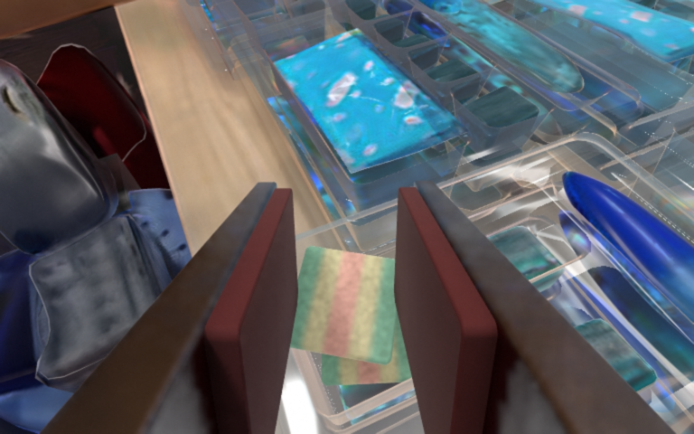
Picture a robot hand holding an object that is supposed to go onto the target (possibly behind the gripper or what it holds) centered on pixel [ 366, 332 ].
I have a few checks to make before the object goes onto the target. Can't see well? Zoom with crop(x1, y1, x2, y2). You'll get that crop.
crop(270, 200, 490, 420)
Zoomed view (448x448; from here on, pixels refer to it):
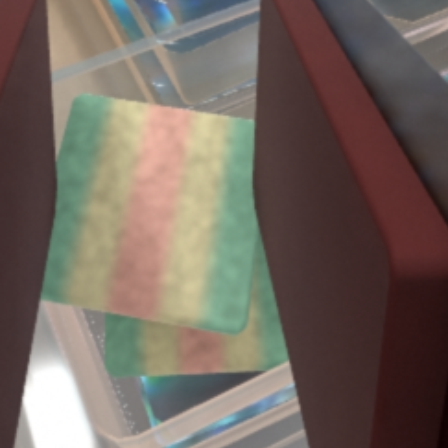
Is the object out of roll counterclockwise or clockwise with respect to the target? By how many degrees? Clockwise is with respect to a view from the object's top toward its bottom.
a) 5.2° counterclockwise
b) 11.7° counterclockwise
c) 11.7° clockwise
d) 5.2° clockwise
c
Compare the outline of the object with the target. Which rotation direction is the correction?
Counterclockwise
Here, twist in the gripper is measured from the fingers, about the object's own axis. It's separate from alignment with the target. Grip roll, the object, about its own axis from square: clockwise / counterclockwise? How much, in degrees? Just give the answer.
clockwise, 11.0°
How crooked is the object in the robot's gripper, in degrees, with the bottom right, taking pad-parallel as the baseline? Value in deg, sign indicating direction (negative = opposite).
-0.4
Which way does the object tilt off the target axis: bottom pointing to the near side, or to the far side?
far side
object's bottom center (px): (153, 211)
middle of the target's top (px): (196, 268)
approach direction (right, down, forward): [0.07, 0.63, 0.78]
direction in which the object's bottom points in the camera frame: [-0.01, 0.58, 0.82]
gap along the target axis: 14.2 mm
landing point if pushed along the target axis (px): (162, 268)
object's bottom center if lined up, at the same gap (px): (192, 210)
